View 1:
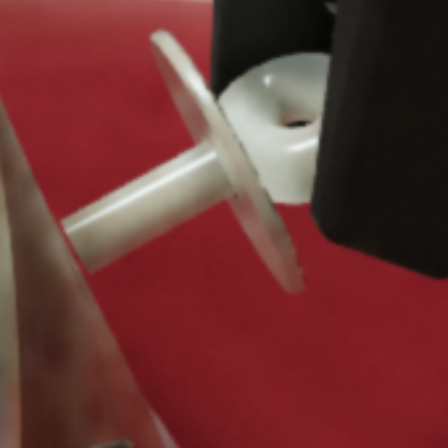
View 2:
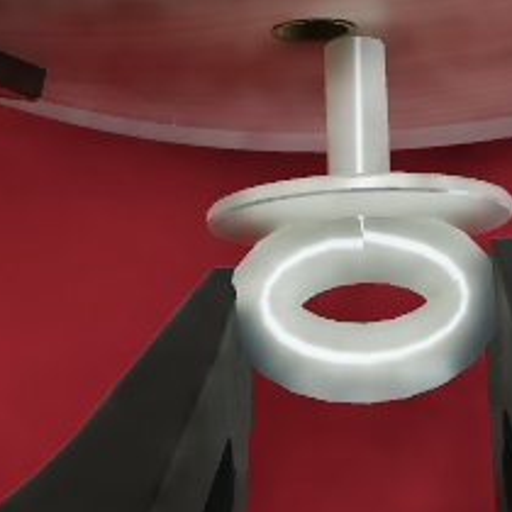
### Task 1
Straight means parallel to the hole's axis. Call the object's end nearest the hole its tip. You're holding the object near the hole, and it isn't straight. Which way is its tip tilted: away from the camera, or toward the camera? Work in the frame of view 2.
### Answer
away
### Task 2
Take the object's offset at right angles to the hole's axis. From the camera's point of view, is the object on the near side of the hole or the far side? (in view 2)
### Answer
The far side.
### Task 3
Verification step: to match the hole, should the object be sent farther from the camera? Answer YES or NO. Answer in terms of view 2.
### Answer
NO
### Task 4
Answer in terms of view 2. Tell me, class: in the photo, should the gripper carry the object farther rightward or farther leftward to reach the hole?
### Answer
It should carry it farther leftward.
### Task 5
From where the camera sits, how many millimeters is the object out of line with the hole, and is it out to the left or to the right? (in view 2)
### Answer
3.7 mm, to the right
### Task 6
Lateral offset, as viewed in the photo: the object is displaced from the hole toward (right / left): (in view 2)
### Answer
Right
